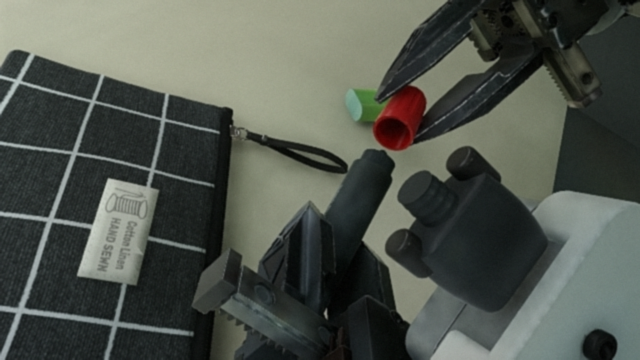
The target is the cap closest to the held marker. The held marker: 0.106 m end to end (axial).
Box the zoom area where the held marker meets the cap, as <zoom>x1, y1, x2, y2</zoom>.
<zoom>260, 50, 460, 250</zoom>
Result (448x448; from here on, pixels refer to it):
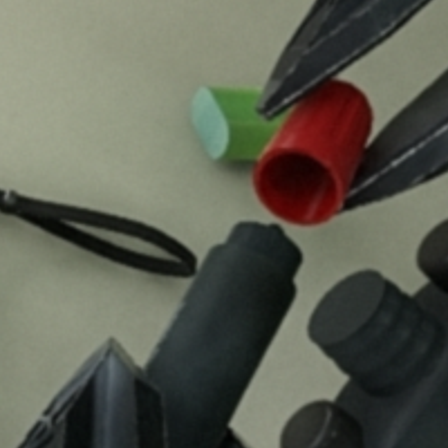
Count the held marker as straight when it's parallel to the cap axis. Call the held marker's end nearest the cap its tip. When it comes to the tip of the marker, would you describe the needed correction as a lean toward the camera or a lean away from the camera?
Away
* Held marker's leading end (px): (277, 225)
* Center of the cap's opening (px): (297, 187)
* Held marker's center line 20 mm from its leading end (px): (233, 306)
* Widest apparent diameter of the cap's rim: 82 px
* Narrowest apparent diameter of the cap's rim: 64 px
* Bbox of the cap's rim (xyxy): [258, 152, 337, 220]
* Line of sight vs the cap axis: 38 degrees
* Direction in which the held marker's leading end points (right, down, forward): [0.47, -0.79, 0.39]
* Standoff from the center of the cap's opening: 12.8 mm
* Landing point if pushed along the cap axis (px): (296, 189)
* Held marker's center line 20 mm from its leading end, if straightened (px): (245, 288)
